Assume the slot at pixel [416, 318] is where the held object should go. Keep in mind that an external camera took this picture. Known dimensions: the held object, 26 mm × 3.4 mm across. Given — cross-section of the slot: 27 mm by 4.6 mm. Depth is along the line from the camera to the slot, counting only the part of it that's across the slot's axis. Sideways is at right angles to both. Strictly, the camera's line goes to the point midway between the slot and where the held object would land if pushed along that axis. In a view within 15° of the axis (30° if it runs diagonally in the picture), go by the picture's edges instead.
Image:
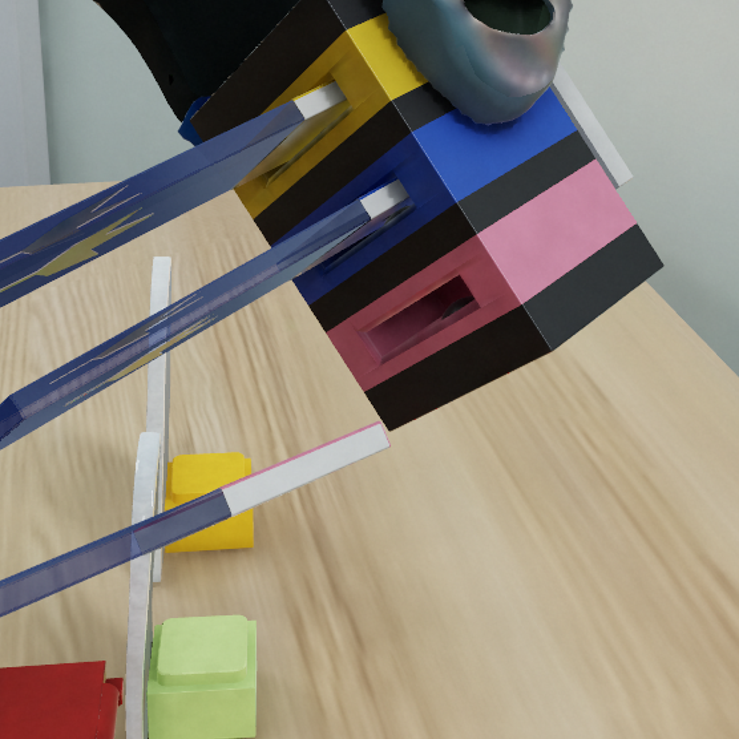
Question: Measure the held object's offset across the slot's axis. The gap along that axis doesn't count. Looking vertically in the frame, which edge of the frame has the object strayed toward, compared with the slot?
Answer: The bottom edge

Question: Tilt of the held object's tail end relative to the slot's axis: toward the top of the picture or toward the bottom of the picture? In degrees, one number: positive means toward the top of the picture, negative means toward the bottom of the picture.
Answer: 11

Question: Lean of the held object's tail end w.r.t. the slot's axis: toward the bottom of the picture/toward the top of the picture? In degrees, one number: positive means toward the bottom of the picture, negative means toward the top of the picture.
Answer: -11

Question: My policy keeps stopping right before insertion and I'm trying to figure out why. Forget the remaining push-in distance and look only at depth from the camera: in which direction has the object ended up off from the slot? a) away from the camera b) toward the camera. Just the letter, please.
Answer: b
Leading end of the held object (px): (334, 456)
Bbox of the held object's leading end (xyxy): [282, 419, 393, 490]
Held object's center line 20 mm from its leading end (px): (194, 517)
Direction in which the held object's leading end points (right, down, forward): [0.72, -0.24, 0.65]
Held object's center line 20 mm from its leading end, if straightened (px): (209, 547)
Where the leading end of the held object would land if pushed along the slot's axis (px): (489, 345)
